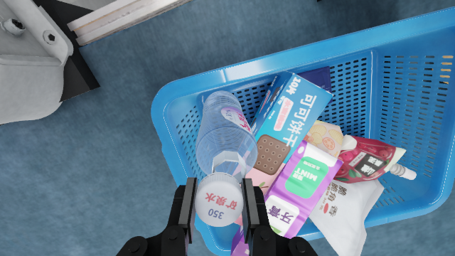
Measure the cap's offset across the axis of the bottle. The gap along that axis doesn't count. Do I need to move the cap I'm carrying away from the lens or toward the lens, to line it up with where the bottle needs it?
I need to move it toward the lens.
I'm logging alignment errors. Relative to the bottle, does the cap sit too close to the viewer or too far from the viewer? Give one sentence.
It sits too far from the viewer.
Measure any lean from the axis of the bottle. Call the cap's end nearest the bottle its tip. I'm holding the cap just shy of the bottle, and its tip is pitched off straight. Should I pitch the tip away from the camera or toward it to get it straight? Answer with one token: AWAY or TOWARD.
TOWARD
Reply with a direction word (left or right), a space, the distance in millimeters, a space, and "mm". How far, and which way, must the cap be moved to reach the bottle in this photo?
right 8 mm
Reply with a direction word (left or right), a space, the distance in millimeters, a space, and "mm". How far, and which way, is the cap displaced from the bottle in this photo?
left 8 mm
